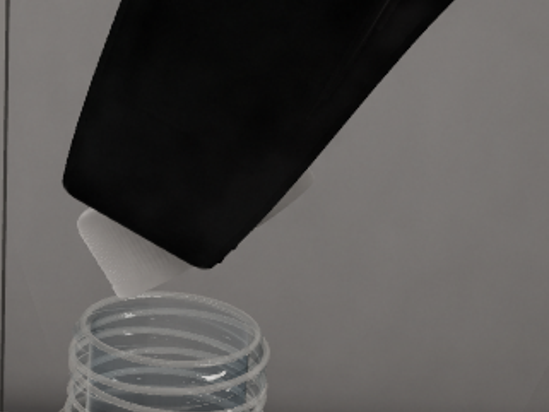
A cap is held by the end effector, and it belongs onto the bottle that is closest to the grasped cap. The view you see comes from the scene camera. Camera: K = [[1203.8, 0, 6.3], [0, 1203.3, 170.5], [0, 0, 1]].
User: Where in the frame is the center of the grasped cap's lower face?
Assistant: (214, 236)
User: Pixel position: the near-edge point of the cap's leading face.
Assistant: (203, 261)
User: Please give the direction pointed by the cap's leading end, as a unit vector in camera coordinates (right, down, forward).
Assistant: [0.53, 0.85, -0.02]
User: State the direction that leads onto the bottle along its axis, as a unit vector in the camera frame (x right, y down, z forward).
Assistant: [-0.02, 0.96, 0.28]
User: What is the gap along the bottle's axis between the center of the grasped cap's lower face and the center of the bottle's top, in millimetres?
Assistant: 11.1 mm
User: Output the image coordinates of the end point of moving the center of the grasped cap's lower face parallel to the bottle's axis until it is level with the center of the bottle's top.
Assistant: (209, 311)
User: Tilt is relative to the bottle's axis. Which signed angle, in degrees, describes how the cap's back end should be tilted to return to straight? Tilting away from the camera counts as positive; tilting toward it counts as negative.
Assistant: -11°
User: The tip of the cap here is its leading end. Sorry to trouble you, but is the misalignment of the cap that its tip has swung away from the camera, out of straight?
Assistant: No
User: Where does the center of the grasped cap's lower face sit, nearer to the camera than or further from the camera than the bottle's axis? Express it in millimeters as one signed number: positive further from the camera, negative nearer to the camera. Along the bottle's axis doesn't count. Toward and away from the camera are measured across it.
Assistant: 5.8
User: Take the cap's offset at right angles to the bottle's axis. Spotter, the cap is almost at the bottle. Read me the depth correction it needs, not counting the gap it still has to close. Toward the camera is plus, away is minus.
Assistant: +5.8 mm
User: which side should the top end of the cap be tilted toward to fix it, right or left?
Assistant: right
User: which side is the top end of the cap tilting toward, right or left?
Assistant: left
